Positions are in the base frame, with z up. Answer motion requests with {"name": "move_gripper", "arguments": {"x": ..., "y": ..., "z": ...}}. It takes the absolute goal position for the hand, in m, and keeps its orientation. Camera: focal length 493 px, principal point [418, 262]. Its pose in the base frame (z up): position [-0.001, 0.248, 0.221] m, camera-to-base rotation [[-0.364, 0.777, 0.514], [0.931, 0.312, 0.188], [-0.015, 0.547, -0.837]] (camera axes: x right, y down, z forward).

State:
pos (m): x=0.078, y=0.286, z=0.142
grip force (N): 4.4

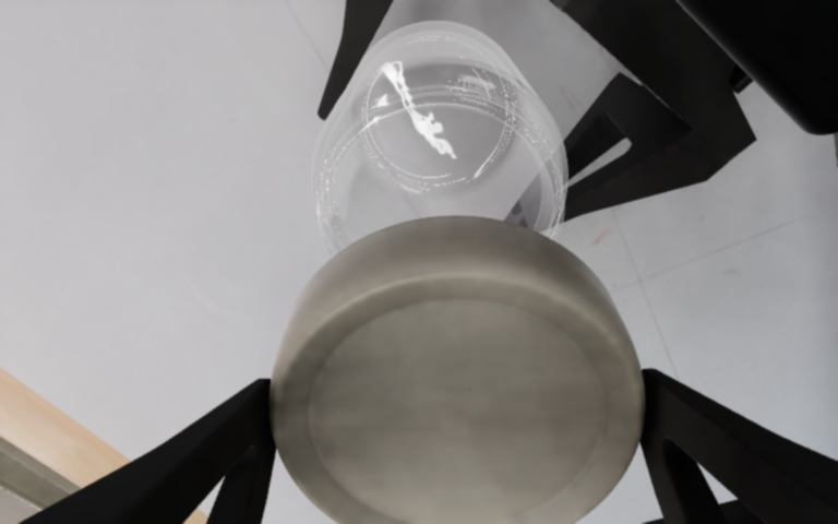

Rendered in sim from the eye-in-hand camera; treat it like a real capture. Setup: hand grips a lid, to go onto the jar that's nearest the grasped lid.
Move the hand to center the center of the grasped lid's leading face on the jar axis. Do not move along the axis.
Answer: {"name": "move_gripper", "arguments": {"x": 0.060, "y": 0.276, "z": 0.142}}

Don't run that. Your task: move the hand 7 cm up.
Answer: {"name": "move_gripper", "arguments": {"x": 0.078, "y": 0.286, "z": 0.212}}
